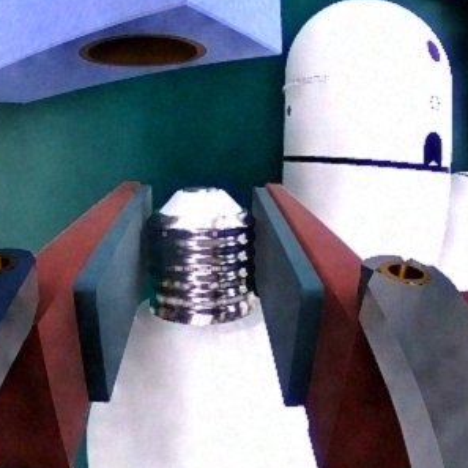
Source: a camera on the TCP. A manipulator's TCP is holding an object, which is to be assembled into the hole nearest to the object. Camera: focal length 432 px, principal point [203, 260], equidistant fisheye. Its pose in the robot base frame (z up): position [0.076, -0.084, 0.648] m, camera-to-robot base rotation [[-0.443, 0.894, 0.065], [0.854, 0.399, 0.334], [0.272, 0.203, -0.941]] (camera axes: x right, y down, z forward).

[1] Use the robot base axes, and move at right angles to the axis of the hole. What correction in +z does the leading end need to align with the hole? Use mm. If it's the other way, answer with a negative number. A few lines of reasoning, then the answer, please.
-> Move right ≈ -12.8 mm, along [-0.46, 0.87, 0.20]
Move away from the camera ≈ 4.3 mm, along [-0.09, 0.18, -0.98]
z: -12.8 × 0.2 + 4.3 × -0.98 = -6.8 mm
=> -6.8
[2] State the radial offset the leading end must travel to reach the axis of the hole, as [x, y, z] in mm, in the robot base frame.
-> [5.5, -10.3, -6.8]
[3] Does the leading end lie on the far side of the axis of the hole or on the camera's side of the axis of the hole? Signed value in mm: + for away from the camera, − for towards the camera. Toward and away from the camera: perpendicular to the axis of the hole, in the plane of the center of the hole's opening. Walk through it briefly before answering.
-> Leading end at [200, 188], hole at [142, 52]
Gap along the axis ≈ 32.0 mm
Pushed straight in, it lands at [199, 47]
Its miss has a component of 4.9 px towards the camera
Scale that way ≈ 1.15 px/mm
Offset = 4.9 / 1.15 = 4.3 mm
=> -4.3
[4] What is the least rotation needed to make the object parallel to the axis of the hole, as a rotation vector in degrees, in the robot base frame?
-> [1, -1, -1]
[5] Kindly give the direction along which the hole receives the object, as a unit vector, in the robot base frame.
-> [-0.88, -0.47, 0.00]
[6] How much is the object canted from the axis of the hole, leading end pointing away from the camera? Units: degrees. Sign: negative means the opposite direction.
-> -2
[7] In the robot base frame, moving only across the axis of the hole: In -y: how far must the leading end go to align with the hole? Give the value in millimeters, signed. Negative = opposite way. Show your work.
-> Move right ≈ -12.8 mm, along [-0.46, 0.87, 0.20]
Move away from the camera ≈ 4.3 mm, along [-0.09, 0.18, -0.98]
y: -12.8 × 0.87 + 4.3 × 0.18 = -10.4 mm
=> 10.4
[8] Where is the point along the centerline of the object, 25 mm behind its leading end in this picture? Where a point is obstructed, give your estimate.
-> [202, 295]
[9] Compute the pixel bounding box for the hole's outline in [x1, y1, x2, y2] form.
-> [88, 36, 197, 65]
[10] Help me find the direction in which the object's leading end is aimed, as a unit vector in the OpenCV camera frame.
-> [-0.01, -0.97, -0.24]
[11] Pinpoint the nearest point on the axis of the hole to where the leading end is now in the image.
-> [143, 188]
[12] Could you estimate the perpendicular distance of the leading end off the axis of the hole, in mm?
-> 13.5
